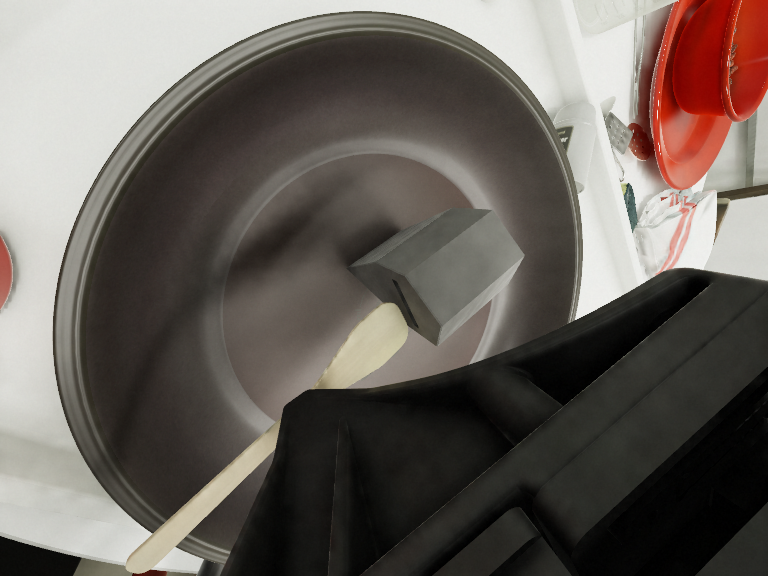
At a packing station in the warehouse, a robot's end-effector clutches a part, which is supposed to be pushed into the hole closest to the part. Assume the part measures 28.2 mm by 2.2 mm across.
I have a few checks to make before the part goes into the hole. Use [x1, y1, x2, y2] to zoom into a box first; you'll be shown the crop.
[230, 200, 500, 470]
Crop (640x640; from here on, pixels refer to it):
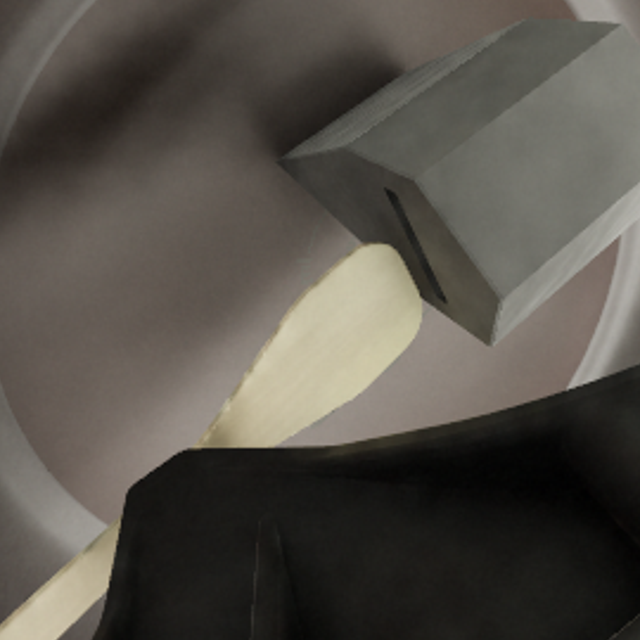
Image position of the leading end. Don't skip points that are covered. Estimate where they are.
(408, 274)
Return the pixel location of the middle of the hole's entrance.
(417, 248)
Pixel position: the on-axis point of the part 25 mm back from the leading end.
(322, 355)
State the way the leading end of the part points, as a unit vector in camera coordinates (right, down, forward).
[0.71, -0.60, 0.37]
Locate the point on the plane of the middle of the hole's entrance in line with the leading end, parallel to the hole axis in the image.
(416, 268)
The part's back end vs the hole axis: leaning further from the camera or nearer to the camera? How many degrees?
6 degrees nearer
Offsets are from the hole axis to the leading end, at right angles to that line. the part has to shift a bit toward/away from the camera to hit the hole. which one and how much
toward, 9.7 mm
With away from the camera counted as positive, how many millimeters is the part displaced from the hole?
9.7 mm
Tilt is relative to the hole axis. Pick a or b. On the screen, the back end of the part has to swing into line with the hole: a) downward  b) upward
b
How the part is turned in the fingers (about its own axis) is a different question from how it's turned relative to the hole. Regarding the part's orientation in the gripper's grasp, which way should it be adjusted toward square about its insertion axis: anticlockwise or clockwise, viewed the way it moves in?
Anticlockwise
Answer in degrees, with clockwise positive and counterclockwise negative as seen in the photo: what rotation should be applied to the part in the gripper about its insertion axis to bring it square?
-6°
